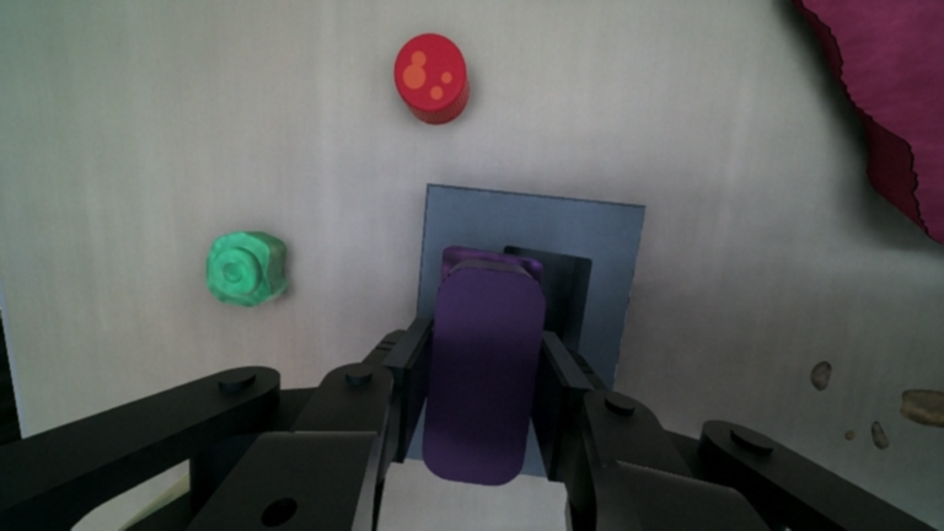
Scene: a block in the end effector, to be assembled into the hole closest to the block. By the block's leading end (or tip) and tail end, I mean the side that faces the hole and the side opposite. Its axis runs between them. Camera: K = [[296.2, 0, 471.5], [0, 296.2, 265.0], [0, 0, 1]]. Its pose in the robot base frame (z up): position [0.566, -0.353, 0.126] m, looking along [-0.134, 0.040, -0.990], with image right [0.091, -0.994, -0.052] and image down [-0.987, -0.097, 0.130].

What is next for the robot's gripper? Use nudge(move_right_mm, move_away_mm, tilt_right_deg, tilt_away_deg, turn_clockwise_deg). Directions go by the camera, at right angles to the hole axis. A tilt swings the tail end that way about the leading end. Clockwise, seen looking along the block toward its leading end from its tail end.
nudge(20.1, 4.7, -1, 0, 0)
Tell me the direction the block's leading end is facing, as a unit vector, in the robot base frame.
[-0.01, 0.01, -1.00]
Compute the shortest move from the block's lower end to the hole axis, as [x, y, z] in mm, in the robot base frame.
[1.3, -20.6, 0.0]
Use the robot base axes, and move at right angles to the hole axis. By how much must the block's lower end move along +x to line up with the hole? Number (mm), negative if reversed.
1
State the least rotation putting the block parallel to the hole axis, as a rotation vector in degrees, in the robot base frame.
[-1, -1, 0]
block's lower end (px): (482, 335)
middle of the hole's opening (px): (536, 336)
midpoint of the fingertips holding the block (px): (481, 360)
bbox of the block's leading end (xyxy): [432, 244, 535, 420]
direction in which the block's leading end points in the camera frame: [0.04, -0.12, 0.99]
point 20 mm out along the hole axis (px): (546, 359)
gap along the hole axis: 1 mm
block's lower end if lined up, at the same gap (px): (537, 337)
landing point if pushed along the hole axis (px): (482, 334)
